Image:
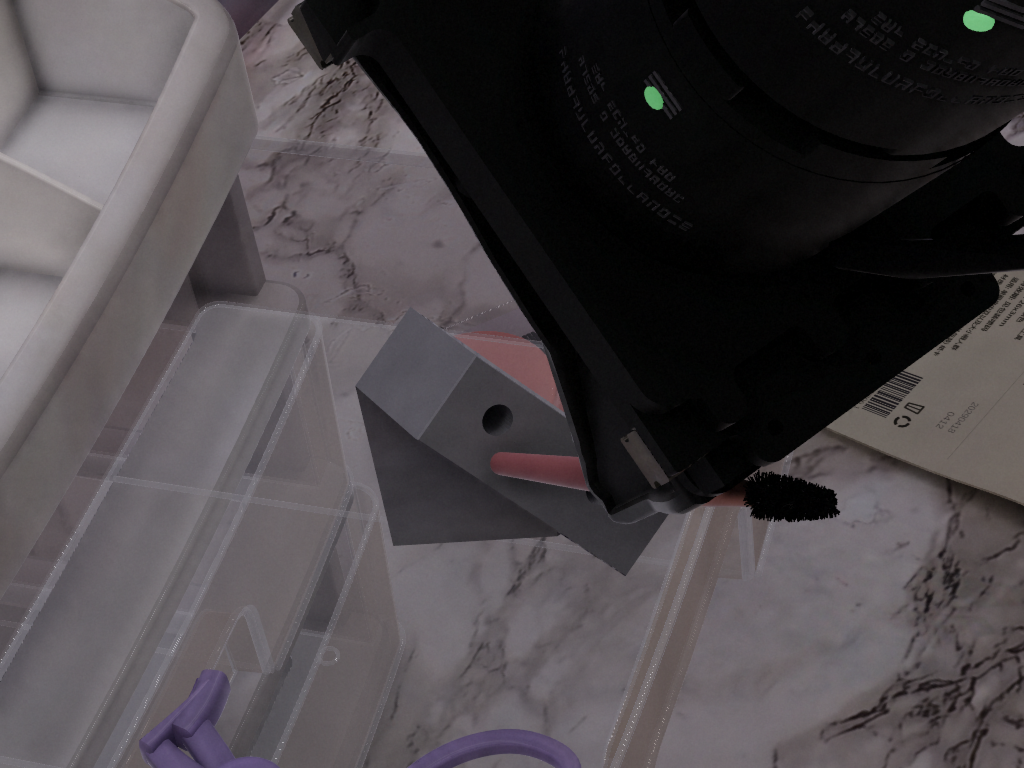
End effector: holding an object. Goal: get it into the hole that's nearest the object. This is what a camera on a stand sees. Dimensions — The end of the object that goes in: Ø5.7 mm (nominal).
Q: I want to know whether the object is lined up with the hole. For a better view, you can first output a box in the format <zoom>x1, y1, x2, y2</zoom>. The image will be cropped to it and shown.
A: <zoom>410, 330, 610, 530</zoom>
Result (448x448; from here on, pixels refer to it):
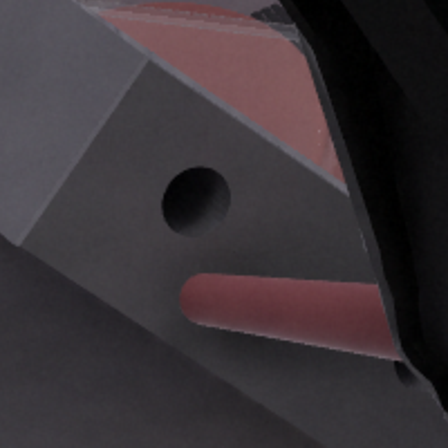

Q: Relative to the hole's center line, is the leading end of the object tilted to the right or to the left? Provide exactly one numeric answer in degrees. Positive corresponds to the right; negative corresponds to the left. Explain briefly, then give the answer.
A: Leading end at (198,298)
30 mm back along its center line: (357,317)
If it were straight, that would be at (324,403)
The difference has a component of 37.1 px to the right
At about 10.8 px/mm, that's 37.1 / 10.8 = 3.4 mm
Its back end leans asin(3.4 / 30) = 7° that way, so its leading end points to the left
Final answer: -7

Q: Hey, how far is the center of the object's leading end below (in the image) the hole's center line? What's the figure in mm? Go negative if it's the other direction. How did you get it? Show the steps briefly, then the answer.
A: Leading end at (198,298), hole at (196,202)
Gap along the axis ≈ 3.0 mm
Pushed straight in, it lands at (186,288)
Its miss has a component of 85.3 px toward the bottom of the picture
Scale that way ≈ 10.4 px/mm
Offset = 85.3 / 10.4 = 8.2 mm
Final answer: 8.2

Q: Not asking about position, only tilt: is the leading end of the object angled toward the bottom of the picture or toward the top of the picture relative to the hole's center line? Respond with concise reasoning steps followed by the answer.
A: Leading end at (198,298)
30 mm back along its center line: (357,317)
If it were straight, that would be at (324,403)
The difference has a component of 77.1 px toward the top of the picture
At about 10.94 px/mm, that's 77.1 / 10.94 = 7.0 mm
Its back end leans asin(7.0 / 30) = 13° that way, so its leading end points toward the bottom of the picture
Final answer: Down
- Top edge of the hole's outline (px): (196,166)
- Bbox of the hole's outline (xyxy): [161, 166, 230, 237]
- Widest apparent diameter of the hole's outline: 74 px
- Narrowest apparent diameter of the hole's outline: 65 px
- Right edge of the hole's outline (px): (230,197)
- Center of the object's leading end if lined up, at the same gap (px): (208,211)
